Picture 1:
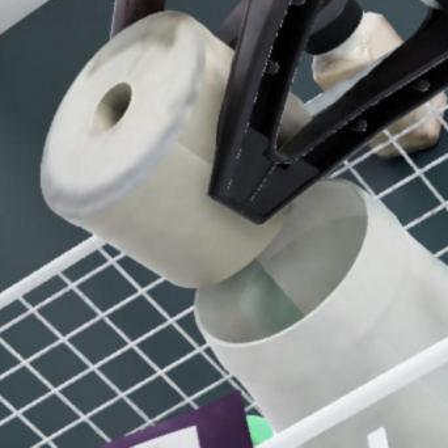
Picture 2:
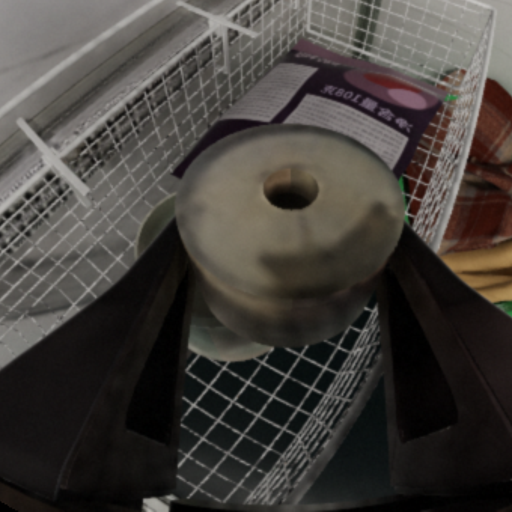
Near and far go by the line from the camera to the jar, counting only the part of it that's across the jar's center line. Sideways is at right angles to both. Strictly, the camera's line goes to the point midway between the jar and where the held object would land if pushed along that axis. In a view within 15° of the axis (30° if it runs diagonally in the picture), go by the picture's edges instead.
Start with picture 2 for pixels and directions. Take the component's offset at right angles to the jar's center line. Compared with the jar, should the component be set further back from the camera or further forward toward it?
Further back
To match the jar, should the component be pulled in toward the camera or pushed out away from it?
Pushed out
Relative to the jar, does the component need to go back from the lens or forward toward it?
Back from the lens, 13.2 mm.
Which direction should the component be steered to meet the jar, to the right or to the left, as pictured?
It should be steered to the left.
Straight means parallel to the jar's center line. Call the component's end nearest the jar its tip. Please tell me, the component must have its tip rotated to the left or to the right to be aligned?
To the right.
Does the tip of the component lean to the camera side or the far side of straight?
It leans to the camera side, by 11.3°.
